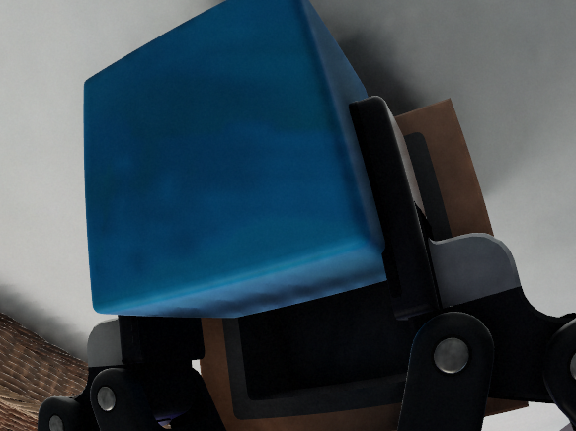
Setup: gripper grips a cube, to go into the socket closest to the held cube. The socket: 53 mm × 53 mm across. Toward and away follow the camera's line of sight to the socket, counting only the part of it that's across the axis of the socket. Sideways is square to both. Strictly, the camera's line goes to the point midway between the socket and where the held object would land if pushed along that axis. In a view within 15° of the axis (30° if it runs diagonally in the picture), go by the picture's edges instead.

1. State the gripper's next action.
Shift the cube 15.0 mm down in the image and 15.5 mm towards the camera. Then push it straight in.
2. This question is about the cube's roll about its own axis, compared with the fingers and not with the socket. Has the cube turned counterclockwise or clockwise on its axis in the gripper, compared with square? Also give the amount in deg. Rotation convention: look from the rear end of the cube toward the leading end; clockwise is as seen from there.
1 deg counterclockwise
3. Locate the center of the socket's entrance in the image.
[329, 283]
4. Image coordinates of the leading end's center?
[300, 203]
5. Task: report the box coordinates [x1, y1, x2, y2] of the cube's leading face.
[205, 85, 420, 318]
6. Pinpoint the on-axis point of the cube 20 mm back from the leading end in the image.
[265, 183]
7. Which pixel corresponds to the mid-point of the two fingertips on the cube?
[248, 150]
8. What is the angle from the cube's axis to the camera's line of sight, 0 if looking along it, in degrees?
26
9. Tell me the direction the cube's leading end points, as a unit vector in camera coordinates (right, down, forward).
[0.47, 0.25, 0.84]
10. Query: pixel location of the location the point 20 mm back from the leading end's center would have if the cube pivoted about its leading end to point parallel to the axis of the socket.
[264, 180]
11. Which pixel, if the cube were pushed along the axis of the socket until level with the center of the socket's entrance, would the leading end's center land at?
[304, 205]
